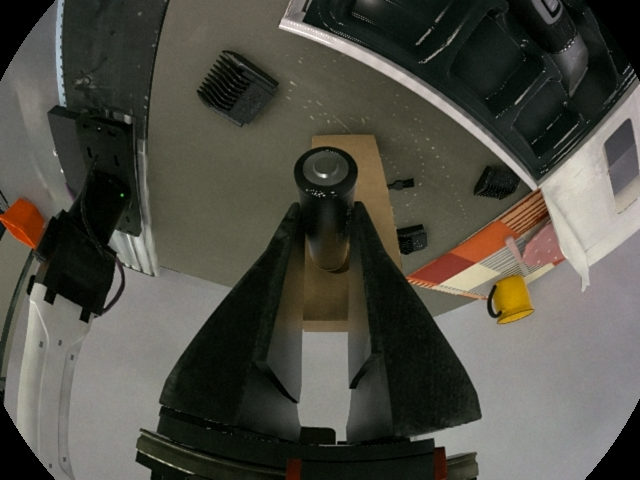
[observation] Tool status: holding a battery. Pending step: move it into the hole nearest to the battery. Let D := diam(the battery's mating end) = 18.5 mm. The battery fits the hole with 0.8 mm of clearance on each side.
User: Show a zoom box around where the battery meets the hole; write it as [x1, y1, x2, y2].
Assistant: [230, 110, 410, 290]
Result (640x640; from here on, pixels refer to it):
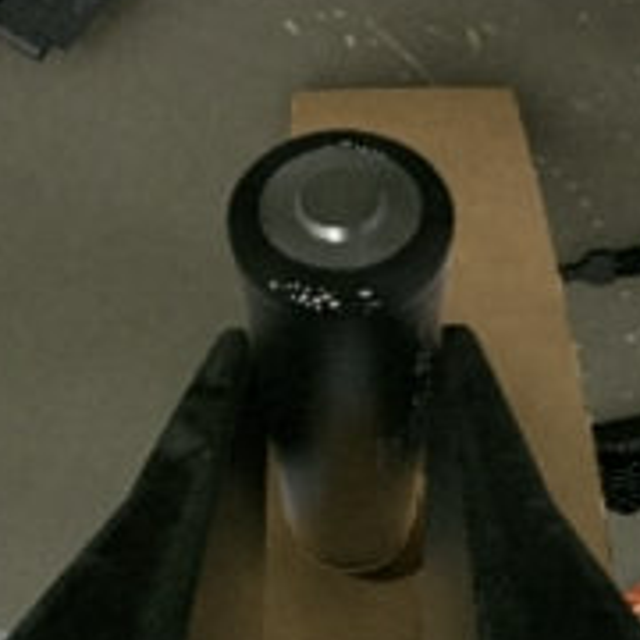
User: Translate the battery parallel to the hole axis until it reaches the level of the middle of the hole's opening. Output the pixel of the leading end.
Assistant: (351, 520)
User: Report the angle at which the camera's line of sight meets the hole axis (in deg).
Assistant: 30 degrees
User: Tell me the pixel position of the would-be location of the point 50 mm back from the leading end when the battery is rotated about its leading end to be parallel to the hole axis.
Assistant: (328, 253)
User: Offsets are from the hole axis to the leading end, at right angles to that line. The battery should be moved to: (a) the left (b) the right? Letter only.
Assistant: b
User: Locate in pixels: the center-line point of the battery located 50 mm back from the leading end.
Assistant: (344, 324)
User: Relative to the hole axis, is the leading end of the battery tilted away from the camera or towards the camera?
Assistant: away
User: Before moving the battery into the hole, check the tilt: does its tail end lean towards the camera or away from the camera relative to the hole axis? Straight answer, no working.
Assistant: towards
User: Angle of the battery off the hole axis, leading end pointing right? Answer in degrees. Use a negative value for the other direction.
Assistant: -1
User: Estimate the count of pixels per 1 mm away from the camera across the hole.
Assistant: 5.9
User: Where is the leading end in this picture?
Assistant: (350, 512)
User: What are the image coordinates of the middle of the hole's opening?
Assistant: (380, 520)
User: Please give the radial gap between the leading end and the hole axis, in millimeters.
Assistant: 4 mm
